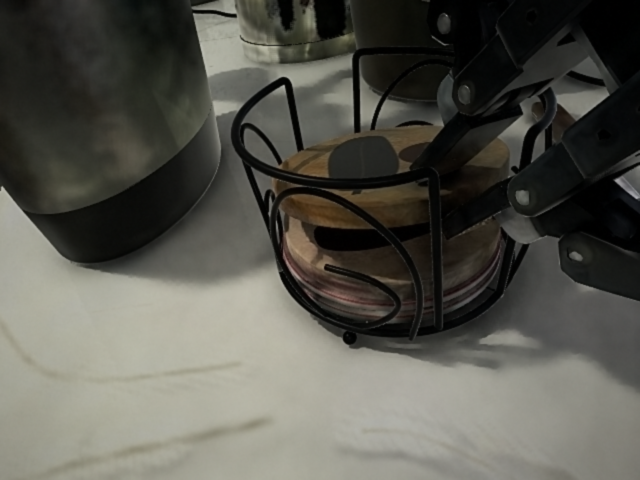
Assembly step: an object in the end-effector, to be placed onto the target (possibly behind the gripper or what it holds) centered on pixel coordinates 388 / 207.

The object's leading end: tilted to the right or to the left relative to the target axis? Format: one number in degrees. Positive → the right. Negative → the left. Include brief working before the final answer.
Leading end at (387, 178)
10 mm back along its center line: (385, 156)
If it were straight, that would be at (386, 157)
The difference has a component of 1.4 px to the left
At about 2.34 px/mm, that's 1.4 / 2.34 = 0.6 mm
Its top leans asin(0.6 / 10) = 3° that way, so its leading end points to the right
So: 3

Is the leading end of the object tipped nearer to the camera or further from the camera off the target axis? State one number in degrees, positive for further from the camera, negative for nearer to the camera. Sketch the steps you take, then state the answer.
If it were straight, the object would be seen about 59° from end-on
It's seen about 70° from end-on
Its top leans 70 - 59 = 11° further from the camera, so its leading end points nearer to the camera
So: -11
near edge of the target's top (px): (390, 283)
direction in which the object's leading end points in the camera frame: [0.16, 0.88, 0.45]
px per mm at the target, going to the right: 2.2
